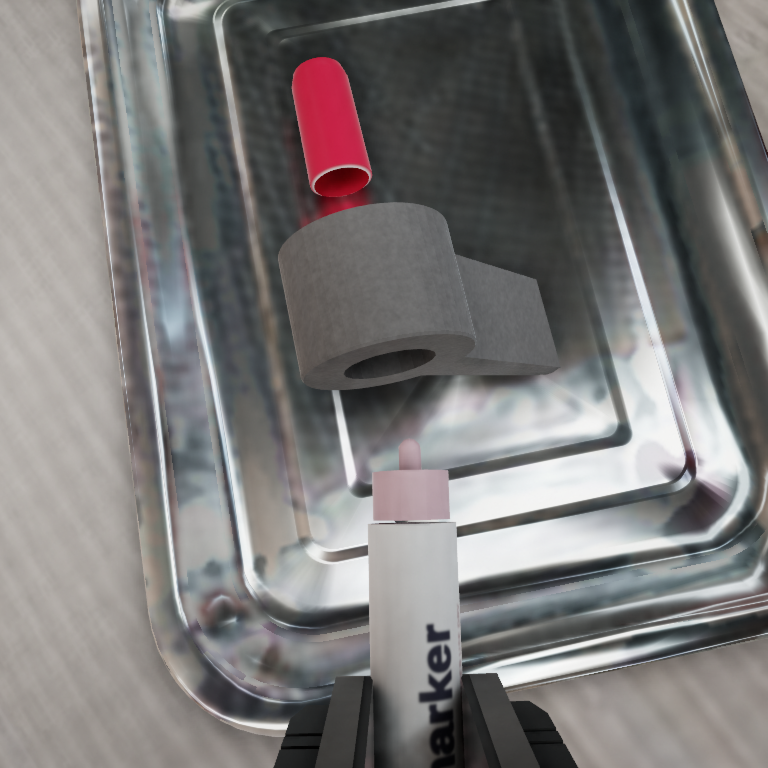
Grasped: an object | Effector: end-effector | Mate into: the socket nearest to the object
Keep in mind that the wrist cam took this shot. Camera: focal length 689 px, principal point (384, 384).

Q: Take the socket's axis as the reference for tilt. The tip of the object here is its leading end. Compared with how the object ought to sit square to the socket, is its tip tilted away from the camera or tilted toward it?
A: Toward it
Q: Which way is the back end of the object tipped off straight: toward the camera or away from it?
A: The back end is tipped away from the camera.
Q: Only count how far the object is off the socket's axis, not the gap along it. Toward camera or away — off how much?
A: 12.0 mm toward the camera.
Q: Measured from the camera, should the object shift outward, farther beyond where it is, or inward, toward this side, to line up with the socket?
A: Outward
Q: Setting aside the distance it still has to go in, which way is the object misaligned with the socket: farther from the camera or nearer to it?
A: Nearer
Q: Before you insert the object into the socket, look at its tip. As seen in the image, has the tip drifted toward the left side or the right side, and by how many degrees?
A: The right side, 11 degrees
